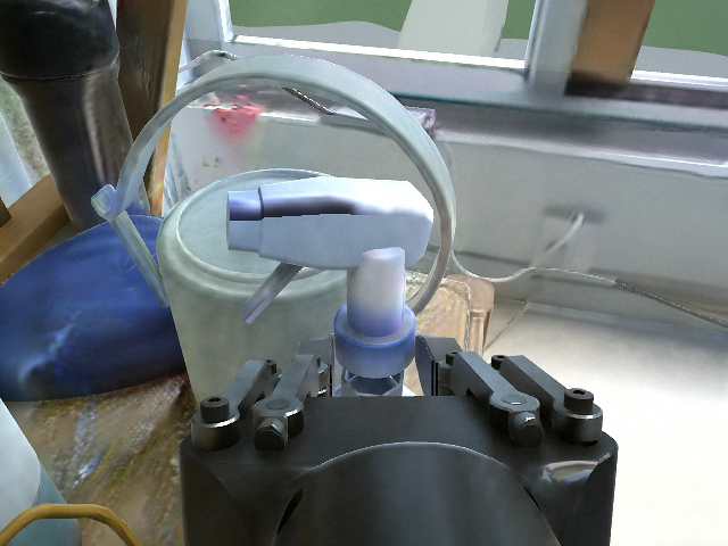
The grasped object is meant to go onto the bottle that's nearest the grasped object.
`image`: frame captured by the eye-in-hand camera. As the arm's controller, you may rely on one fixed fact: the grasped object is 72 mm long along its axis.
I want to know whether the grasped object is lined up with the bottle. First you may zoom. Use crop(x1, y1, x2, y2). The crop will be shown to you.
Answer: crop(220, 60, 600, 440)
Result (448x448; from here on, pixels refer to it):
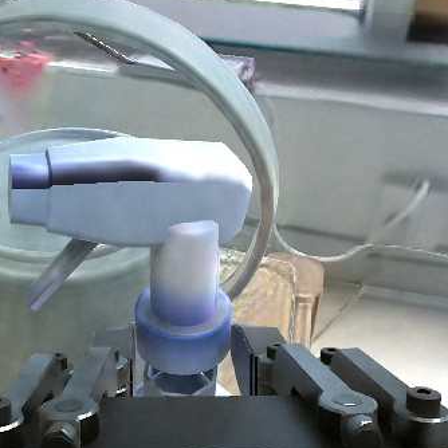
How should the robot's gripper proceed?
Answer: Tilt the grasped object's top 5° closer to the camera, pivoting on its lower end. Move the grasped object 3.5 mm closer to the camera. Then push it straight on.
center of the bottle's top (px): (181, 367)
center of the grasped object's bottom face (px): (182, 340)
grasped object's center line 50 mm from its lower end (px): (185, 216)
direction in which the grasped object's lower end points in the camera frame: [-0.01, 0.82, 0.57]
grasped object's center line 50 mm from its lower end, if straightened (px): (186, 225)
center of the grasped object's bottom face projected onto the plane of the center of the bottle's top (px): (182, 360)
